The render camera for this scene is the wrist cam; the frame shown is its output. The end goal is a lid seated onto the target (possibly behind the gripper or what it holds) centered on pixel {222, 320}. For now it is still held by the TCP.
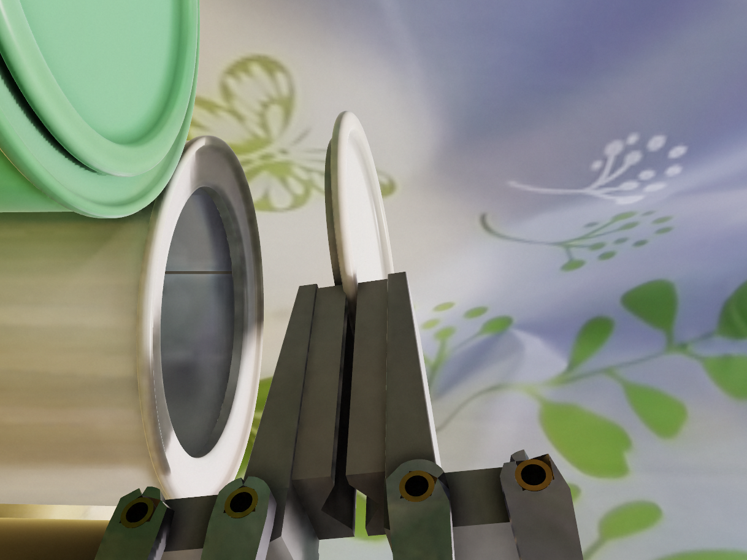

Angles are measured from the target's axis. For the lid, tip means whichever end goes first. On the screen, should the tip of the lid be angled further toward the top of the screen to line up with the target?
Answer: Yes
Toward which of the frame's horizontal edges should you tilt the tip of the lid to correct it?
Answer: Toward the top edge
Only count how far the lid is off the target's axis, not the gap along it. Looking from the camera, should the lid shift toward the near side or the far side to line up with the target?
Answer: Near side
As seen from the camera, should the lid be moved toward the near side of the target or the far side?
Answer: near
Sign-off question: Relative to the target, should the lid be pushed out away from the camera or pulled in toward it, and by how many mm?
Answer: In toward the camera, 17.5 mm
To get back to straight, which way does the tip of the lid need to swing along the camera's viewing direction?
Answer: Toward the camera
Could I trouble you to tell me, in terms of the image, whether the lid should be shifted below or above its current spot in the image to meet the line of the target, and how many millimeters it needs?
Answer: Below, 18.7 mm
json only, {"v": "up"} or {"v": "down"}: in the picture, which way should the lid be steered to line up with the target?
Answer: {"v": "down"}
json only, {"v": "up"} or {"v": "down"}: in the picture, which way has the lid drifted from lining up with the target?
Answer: {"v": "up"}
